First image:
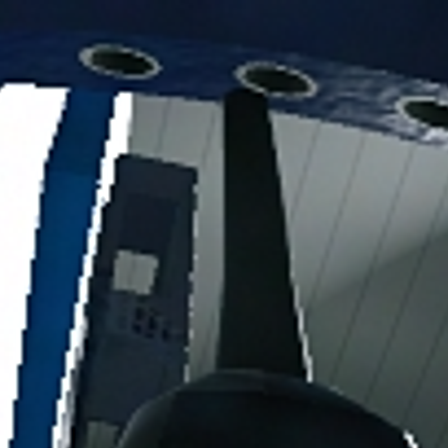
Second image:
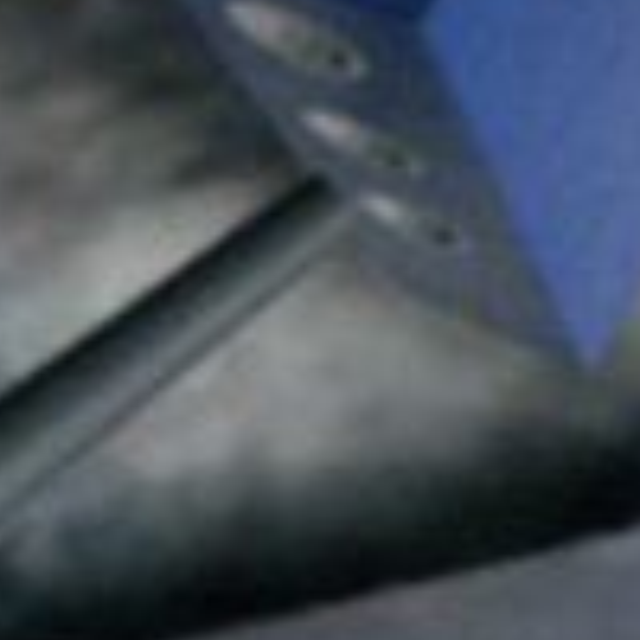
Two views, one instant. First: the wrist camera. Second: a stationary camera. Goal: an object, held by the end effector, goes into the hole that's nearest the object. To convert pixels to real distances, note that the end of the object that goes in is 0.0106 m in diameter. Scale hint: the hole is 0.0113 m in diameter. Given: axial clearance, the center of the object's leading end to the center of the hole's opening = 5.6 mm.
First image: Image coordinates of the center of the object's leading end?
(245, 101)
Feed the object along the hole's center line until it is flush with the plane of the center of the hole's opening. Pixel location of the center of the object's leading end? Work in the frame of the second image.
(364, 154)
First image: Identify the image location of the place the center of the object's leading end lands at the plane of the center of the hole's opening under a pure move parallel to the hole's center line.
(249, 75)
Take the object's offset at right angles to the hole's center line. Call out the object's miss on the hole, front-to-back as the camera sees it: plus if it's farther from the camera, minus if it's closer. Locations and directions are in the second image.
+4 mm
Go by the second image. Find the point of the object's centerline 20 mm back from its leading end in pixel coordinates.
(182, 319)
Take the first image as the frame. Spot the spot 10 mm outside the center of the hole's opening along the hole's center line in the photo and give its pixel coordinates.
(267, 127)
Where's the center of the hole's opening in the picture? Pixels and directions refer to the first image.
(276, 81)
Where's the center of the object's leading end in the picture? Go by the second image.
(335, 201)
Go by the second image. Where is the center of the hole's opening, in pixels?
(360, 142)
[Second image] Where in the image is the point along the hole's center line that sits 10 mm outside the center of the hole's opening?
(309, 227)
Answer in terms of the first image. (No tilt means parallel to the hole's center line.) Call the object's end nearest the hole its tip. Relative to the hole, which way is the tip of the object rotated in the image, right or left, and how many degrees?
Left, 10 degrees
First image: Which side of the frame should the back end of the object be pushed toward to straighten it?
Left
